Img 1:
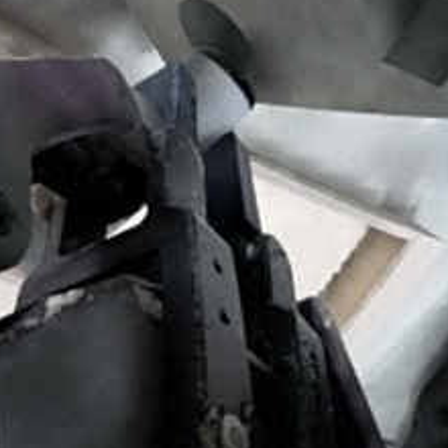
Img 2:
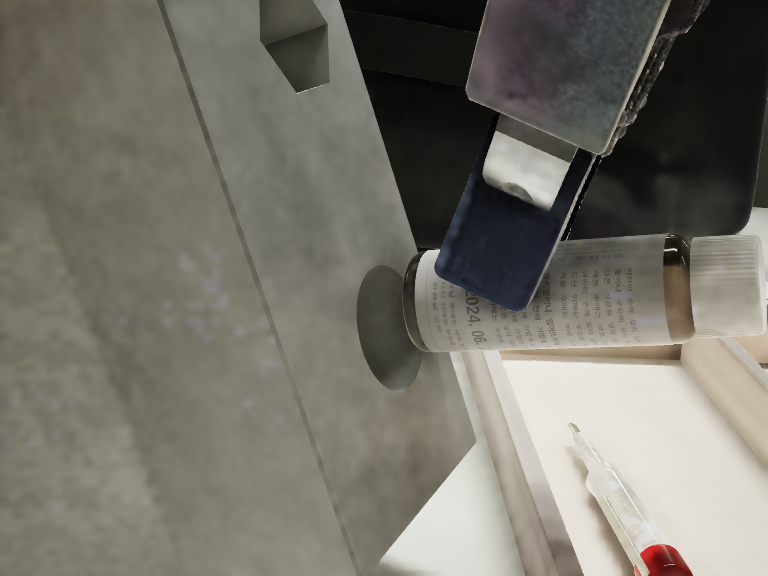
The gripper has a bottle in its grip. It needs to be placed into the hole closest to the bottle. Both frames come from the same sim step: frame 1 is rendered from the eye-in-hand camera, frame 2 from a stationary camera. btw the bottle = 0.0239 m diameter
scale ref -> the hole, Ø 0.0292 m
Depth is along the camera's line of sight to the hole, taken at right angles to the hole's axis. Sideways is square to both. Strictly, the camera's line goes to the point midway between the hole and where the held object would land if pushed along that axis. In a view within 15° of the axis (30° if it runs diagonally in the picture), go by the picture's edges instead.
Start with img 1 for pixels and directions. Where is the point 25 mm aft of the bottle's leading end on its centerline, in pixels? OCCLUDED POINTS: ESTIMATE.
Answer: (163, 134)
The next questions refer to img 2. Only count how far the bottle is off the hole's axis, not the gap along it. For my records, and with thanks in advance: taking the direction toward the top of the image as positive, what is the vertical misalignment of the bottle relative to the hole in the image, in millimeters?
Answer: +4.8 mm
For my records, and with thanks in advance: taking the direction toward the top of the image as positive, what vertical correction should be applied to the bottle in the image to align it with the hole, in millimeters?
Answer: -4.8 mm
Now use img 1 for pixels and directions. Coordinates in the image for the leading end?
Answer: (228, 74)
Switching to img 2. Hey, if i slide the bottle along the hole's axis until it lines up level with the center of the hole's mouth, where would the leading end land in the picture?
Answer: (406, 304)
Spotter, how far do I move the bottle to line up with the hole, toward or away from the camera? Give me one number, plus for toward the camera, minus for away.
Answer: +8.9 mm
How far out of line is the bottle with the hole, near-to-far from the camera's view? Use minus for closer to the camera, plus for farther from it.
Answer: +8.9 mm
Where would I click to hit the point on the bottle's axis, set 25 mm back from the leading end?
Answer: (521, 296)
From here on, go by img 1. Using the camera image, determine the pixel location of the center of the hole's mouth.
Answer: (215, 39)
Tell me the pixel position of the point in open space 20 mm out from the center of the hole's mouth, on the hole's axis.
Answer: (164, 82)
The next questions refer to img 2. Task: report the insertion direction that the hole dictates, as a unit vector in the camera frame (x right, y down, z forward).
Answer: [-0.85, 0.17, 0.50]
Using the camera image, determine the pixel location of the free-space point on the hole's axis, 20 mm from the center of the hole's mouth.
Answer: (468, 314)
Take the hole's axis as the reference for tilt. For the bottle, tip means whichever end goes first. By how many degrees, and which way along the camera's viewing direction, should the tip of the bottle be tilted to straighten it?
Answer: 7° away from the camera
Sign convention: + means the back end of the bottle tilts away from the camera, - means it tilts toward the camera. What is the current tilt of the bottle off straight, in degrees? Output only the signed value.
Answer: +7
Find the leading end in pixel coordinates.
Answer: (418, 301)
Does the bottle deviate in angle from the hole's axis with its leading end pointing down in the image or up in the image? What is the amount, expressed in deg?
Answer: 7° up
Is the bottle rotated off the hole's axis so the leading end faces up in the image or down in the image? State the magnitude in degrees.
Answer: 7° up
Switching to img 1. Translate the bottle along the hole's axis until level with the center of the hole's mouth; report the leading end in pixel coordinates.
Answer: (236, 67)
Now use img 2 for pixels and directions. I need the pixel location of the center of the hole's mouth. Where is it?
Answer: (391, 327)
